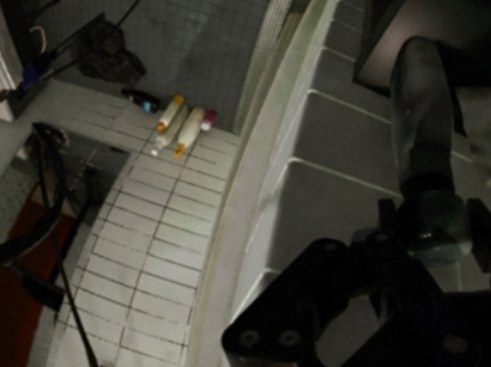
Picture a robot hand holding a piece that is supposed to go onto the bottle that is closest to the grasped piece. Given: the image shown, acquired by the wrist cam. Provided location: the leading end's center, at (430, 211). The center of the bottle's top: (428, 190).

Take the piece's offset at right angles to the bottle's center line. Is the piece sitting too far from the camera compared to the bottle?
No
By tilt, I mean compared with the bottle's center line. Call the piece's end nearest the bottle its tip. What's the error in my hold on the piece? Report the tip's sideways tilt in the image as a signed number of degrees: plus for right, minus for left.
-3.0°
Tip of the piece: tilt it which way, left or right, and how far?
3.0° to the right
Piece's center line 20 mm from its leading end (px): (435, 246)
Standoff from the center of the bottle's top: 16.7 mm
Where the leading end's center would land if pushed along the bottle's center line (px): (427, 185)
